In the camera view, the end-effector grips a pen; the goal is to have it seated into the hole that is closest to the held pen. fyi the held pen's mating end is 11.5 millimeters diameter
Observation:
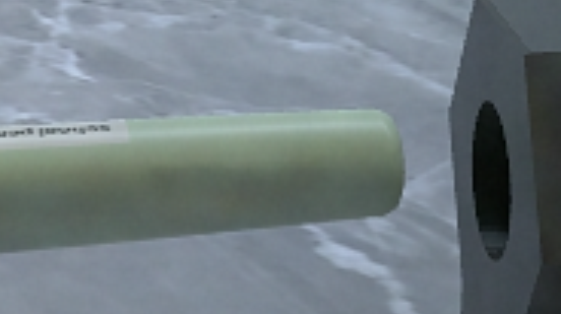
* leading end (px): (397, 161)
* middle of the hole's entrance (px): (490, 180)
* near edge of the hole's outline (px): (510, 180)
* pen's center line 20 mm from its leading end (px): (175, 177)
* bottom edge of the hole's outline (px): (495, 261)
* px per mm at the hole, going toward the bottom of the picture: 11.2
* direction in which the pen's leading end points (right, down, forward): [1.00, -0.07, 0.01]
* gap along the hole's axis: 0.81 cm
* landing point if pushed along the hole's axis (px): (487, 157)
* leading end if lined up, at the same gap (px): (399, 184)

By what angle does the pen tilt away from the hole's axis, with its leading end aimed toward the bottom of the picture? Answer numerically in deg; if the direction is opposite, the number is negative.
-2

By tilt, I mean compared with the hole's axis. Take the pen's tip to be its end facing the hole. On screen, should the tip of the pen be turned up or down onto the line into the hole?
down

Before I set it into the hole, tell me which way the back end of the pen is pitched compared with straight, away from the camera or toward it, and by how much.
Toward the camera by 2°

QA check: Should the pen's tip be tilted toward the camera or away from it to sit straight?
The tip should be tilted 2° toward the camera.
